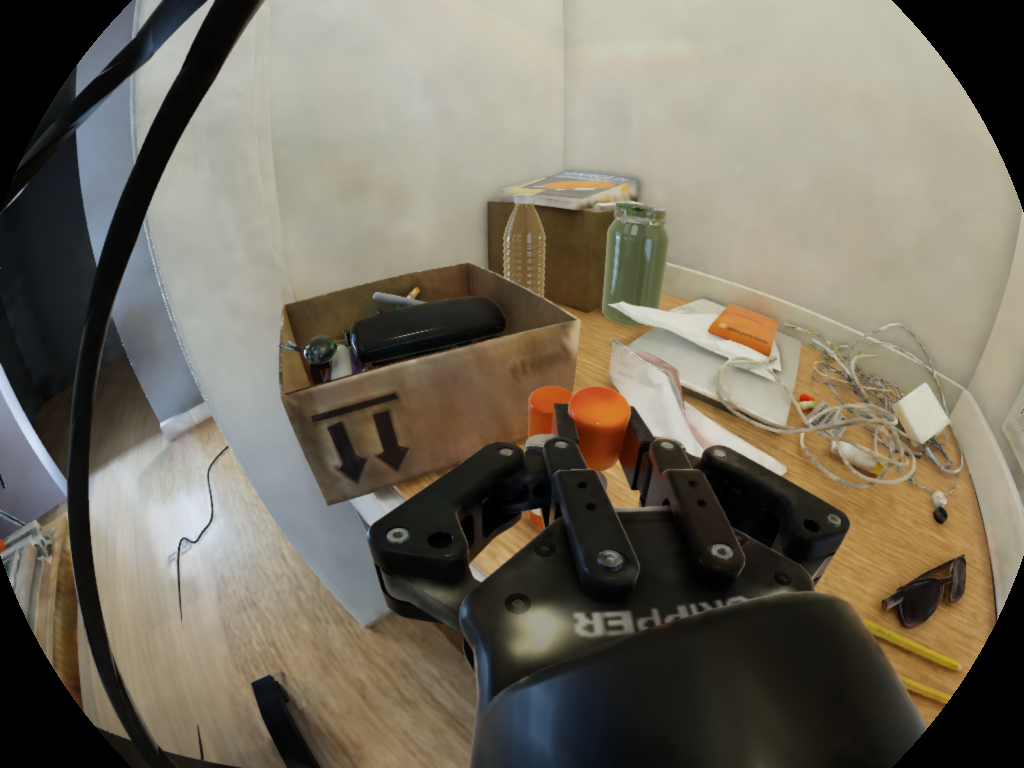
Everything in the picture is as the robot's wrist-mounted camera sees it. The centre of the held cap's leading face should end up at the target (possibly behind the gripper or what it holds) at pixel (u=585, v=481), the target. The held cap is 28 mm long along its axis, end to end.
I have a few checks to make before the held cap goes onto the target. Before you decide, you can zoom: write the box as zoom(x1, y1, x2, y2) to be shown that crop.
zoom(510, 370, 690, 550)
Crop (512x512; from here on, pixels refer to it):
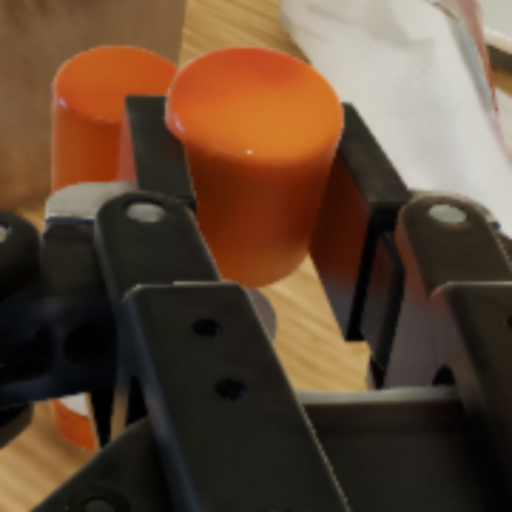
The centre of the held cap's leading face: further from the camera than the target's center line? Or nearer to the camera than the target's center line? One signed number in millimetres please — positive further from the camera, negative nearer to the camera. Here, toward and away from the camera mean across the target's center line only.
5
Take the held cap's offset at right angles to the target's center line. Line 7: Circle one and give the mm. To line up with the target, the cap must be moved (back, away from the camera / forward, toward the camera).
Forward, toward the camera, 5 mm
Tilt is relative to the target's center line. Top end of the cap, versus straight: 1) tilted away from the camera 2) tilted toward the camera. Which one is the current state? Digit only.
2
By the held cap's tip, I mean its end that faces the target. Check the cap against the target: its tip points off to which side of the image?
Left
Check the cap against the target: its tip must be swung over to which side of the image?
Right
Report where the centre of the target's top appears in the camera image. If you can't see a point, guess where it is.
[215, 318]
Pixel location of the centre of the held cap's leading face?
[231, 227]
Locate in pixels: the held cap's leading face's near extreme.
[219, 289]
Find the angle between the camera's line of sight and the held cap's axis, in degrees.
43
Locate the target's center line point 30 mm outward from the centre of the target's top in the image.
[239, 185]
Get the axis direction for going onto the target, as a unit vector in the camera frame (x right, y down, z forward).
[0.01, 0.83, 0.55]
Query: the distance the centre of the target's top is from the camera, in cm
18.2 cm
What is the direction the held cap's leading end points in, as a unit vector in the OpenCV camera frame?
[0.00, 0.79, 0.62]
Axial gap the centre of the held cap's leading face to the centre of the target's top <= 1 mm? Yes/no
No
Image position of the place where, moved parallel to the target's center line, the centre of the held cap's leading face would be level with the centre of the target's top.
[218, 297]
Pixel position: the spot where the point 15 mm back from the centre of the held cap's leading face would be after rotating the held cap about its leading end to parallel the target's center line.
[243, 156]
